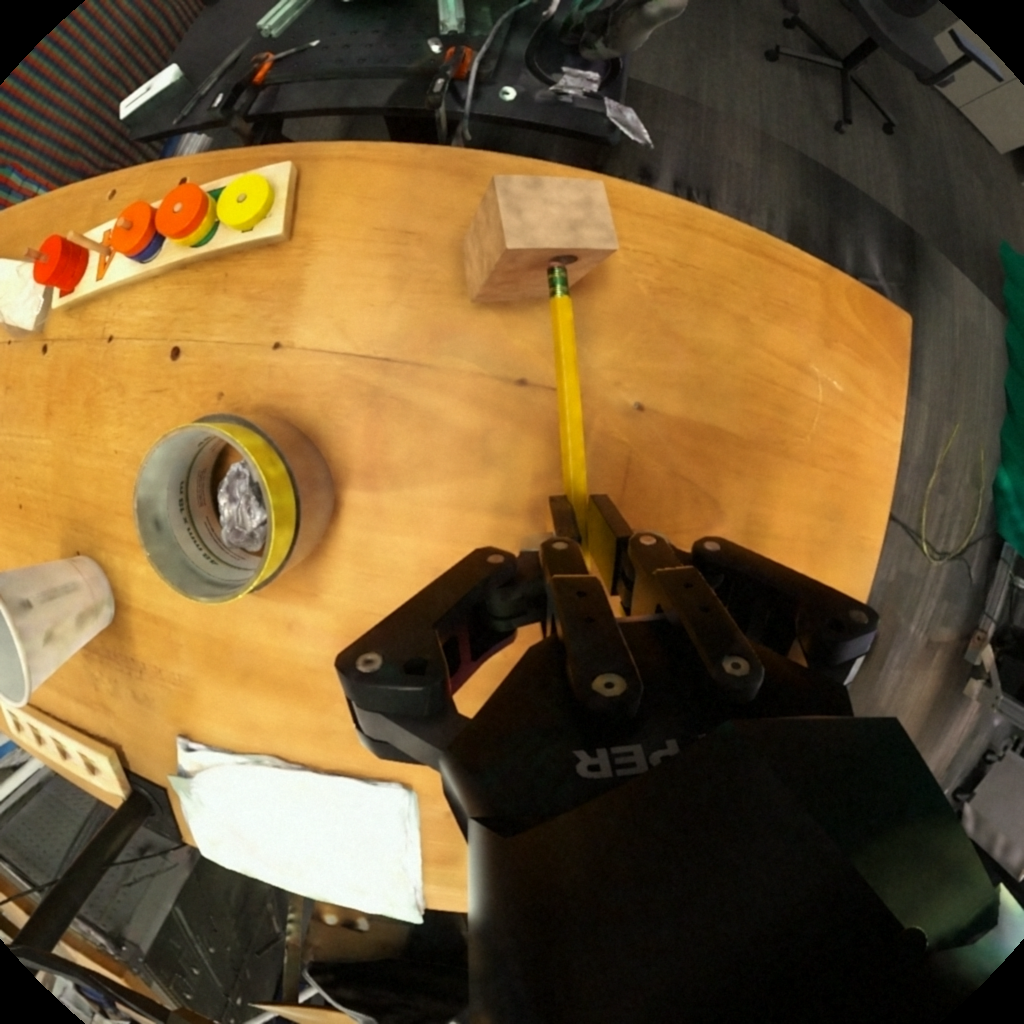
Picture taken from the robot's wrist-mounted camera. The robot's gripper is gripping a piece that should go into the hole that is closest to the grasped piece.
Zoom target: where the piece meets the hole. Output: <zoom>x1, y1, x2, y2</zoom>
<zoom>510, 220, 610, 320</zoom>
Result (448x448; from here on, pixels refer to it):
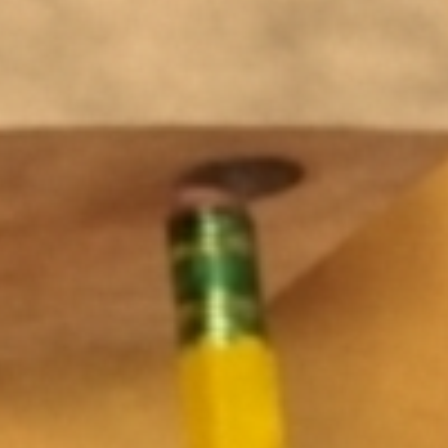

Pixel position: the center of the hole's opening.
(236, 181)

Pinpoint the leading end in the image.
(207, 193)

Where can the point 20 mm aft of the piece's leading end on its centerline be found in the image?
(225, 370)

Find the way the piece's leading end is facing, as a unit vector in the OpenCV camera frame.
[-0.05, -1.00, 0.03]

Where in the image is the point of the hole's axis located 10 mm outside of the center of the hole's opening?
(254, 276)

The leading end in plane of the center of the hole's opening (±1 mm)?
Yes

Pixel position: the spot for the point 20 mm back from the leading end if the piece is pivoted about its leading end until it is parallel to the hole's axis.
(243, 384)

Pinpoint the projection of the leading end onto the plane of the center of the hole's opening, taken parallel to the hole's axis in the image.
(205, 186)

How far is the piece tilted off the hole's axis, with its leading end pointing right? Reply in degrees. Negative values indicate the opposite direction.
4.0

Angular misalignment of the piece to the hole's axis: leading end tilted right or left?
Right

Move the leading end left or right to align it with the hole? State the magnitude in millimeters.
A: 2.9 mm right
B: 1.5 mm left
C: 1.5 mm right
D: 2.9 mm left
A

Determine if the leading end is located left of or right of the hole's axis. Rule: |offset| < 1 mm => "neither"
Left

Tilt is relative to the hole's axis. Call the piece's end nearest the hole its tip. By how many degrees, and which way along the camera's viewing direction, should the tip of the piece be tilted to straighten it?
12.8° toward the camera
